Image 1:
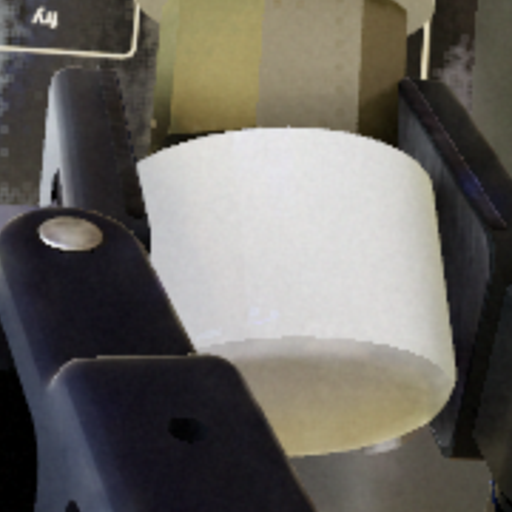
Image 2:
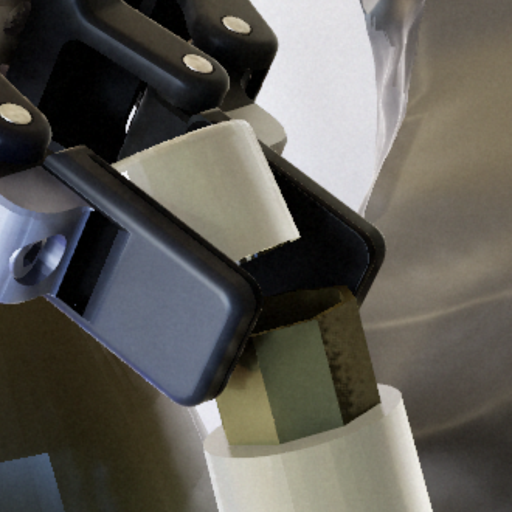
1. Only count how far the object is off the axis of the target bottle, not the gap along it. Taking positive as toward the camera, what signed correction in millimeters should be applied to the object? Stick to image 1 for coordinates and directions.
-9.4 mm
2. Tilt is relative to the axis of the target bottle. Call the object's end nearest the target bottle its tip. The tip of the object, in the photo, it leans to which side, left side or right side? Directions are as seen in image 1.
left
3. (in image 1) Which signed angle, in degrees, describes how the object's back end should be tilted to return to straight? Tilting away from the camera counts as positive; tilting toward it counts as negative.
+13°
